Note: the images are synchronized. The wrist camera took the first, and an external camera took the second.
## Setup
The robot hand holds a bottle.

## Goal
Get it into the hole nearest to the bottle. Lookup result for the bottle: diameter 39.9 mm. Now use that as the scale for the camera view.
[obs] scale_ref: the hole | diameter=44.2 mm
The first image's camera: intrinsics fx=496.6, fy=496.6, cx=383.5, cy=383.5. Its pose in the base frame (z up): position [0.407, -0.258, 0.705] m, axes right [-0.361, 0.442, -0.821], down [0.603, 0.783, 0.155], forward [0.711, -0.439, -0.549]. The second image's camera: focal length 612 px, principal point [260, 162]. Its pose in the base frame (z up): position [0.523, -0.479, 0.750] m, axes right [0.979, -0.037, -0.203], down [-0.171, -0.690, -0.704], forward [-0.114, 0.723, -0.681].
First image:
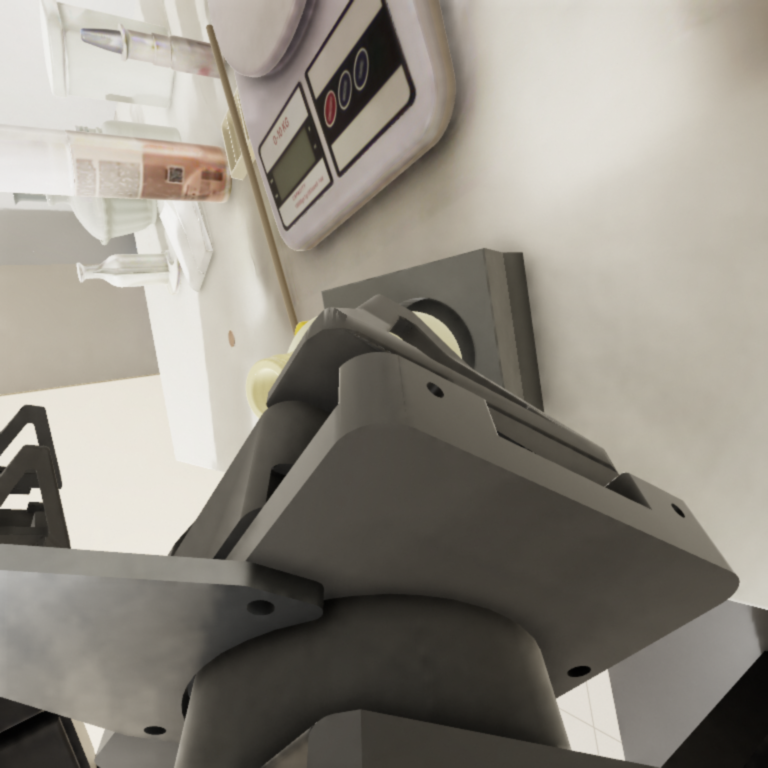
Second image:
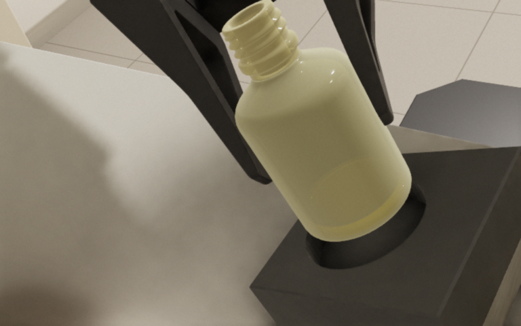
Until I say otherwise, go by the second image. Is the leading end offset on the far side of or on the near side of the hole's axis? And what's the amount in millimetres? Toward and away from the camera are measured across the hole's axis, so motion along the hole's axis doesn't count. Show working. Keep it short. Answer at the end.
The second image: leading end at [357, 201], hole at [363, 220]
The first image: leading end at [415, 365], hole at [420, 356]
Let g be the gap along the axis, d the offset away from the second image's camera, and s the offset to the right in the second image
s ≈ 1.8 mm
In the second image it looks 6.4 mm out along the axis: 0.83 g + 0.56 d = 6.4
In the first image it looks 2.4 mm out along the axis: 0.48 g - 0.63 d + 0.61 s = 2.4
Solving: g = 6.0 mm, d = 2.5 mm
Answer: 2.5 mm to the far side
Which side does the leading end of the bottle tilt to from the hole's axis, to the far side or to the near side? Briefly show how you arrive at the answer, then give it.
Leading end at [357, 201]
50 mm back along its center line: [286, 82]
If it were straight, that would be at [286, 80]
The difference has a component of 1.6 px to the near side
At about 1.11 px/mm, that's 1.6 / 1.11 = 1.4 mm
Its rear end leans asin(1.4 / 50) = 2° that way, so its leading end points to the far side
Answer: far side
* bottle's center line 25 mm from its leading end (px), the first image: [377, 372]
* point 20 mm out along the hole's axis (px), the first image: [393, 361]
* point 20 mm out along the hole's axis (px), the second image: [336, 176]
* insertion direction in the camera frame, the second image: [0.50, 0.76, 0.42]
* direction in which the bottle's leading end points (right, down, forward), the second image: [0.50, 0.74, 0.44]
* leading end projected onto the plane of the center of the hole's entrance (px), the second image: [365, 213]
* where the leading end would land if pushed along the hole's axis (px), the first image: [423, 364]
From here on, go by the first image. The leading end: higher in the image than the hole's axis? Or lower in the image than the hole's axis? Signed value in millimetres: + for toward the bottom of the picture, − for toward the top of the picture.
3.1
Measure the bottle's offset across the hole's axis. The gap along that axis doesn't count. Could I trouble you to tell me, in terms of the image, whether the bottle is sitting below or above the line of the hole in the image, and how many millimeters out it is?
Below, 3.1 mm
